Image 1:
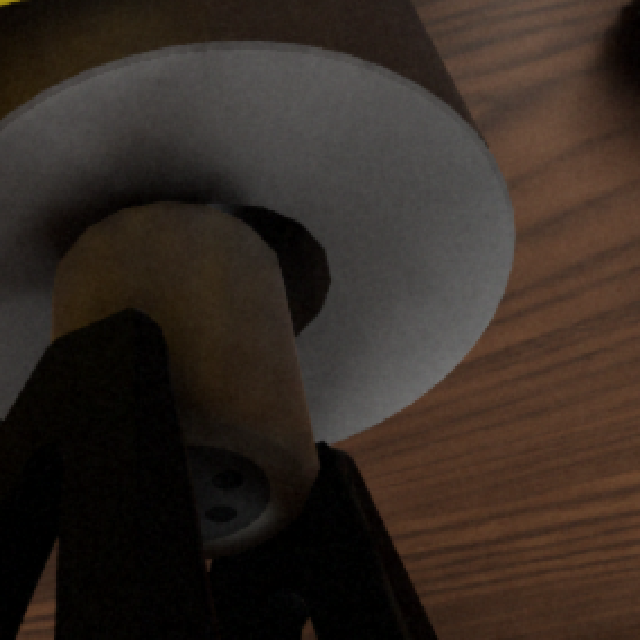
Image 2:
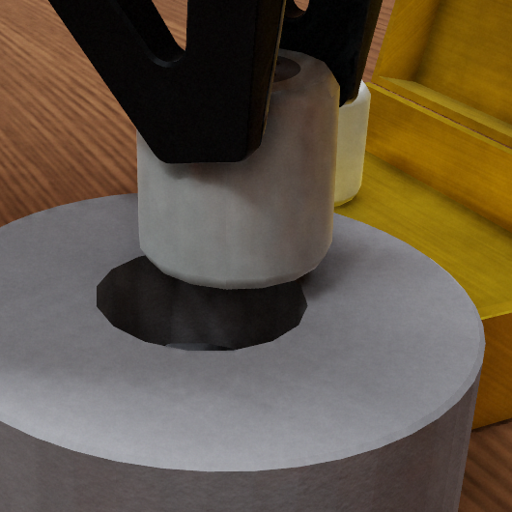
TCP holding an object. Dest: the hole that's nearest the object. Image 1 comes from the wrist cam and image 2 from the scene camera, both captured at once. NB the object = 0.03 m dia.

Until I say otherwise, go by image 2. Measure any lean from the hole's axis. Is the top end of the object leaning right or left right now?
Left
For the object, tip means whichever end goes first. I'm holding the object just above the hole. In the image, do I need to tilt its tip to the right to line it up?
No
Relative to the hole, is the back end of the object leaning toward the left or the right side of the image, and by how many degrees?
Toward the left side, 2 degrees
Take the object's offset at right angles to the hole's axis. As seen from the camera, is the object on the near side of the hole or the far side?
far
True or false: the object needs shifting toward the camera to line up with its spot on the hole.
True
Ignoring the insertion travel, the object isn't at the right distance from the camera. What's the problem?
It's too far from the camera.
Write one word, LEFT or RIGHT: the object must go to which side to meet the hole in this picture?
LEFT
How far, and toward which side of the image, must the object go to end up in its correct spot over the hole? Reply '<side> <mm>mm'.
left 4.8mm
